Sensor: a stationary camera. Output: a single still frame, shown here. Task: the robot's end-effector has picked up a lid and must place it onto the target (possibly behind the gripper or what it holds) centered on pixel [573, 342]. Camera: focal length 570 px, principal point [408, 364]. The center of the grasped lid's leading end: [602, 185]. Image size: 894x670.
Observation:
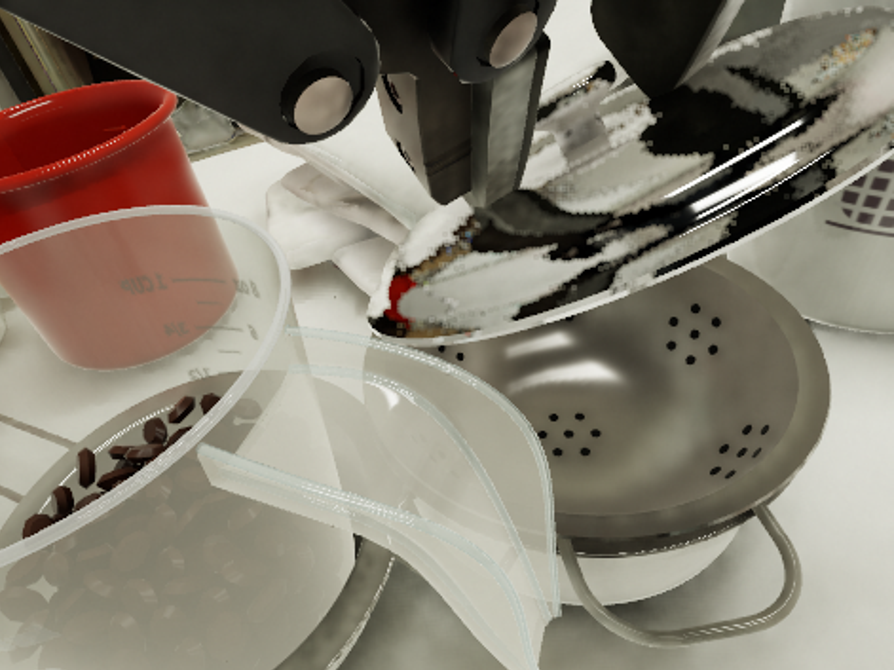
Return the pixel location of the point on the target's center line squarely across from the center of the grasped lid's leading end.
[582, 177]
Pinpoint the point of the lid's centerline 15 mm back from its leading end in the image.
[568, 105]
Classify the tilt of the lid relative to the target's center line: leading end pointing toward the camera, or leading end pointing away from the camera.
Toward
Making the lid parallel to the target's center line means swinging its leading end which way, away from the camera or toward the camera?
Away
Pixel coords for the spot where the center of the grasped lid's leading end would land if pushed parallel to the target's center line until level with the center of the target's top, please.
[589, 352]
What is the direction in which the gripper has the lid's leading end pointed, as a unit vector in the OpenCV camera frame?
[0.50, 0.79, 0.35]
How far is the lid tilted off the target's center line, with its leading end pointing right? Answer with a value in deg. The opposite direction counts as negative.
25
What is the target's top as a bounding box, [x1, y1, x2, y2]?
[361, 227, 832, 539]
